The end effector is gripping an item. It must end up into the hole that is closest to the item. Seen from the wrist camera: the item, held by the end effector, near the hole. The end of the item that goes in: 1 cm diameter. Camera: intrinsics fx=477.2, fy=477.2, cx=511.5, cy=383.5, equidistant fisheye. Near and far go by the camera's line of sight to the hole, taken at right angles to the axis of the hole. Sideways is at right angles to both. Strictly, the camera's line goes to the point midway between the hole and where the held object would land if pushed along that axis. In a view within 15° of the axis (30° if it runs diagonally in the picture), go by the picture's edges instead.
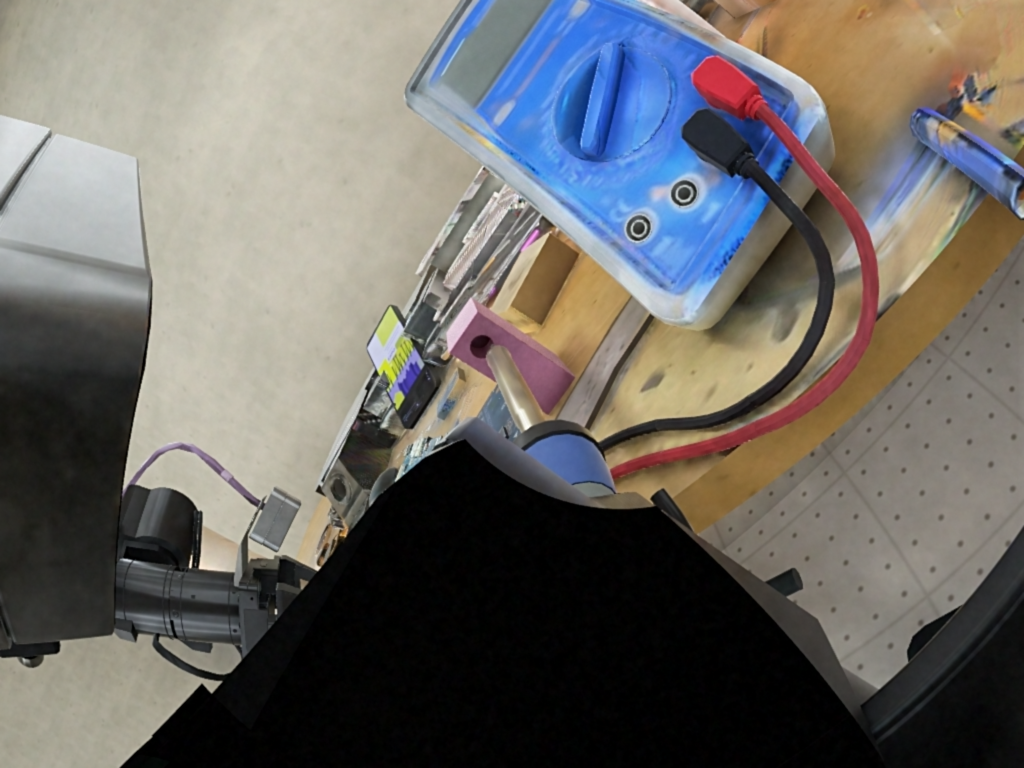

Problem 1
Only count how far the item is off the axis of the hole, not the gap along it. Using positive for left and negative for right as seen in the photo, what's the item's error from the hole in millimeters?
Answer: -5 mm

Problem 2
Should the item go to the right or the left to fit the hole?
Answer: It should go to the left.

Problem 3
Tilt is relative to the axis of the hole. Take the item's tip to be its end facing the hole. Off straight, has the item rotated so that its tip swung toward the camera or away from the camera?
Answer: Toward the camera

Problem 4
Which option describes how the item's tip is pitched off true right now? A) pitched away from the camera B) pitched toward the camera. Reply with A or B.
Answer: B
